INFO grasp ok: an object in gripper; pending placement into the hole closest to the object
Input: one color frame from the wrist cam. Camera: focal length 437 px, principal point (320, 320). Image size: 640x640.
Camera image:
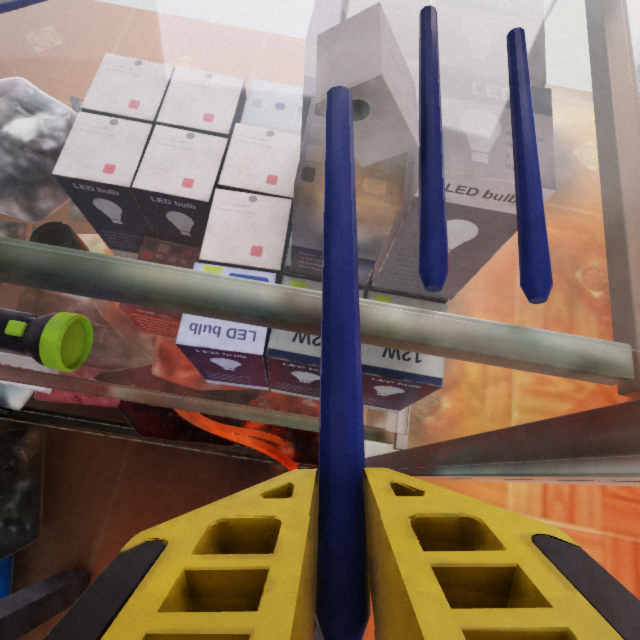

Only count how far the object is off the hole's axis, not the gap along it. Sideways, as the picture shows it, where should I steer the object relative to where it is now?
Further right
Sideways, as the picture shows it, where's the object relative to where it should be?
Too far left
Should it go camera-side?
No.
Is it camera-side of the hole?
Yes.
